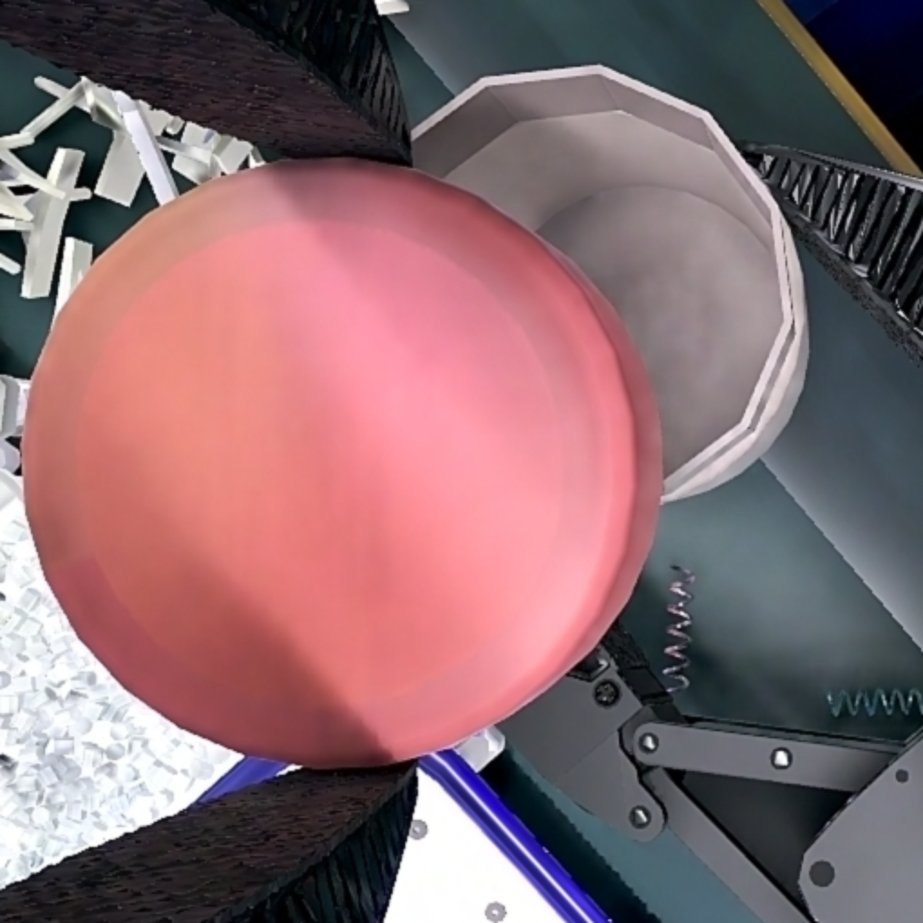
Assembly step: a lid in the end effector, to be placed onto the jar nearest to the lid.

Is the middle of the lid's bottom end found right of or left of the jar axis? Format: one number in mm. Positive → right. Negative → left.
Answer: -21.9

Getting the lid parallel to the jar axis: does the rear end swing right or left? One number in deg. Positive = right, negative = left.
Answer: 2.4

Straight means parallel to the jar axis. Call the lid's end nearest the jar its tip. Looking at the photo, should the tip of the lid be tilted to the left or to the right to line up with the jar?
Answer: To the left.

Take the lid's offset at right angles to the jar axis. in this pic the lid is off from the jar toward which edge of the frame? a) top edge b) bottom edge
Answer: b
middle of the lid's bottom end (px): [395, 464]
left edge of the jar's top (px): [342, 287]
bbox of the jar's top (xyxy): [345, 68, 788, 508]
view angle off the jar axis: 12.4°
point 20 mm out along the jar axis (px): [545, 271]

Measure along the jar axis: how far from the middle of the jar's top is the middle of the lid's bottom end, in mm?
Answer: Can't tell exactly from nearly end-on: roughly 9 to 33 mm. A side view would help.
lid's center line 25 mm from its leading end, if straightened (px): [334, 464]
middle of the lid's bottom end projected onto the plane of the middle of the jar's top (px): [434, 464]
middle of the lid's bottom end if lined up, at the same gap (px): [544, 271]
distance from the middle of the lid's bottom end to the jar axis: 35.9 mm
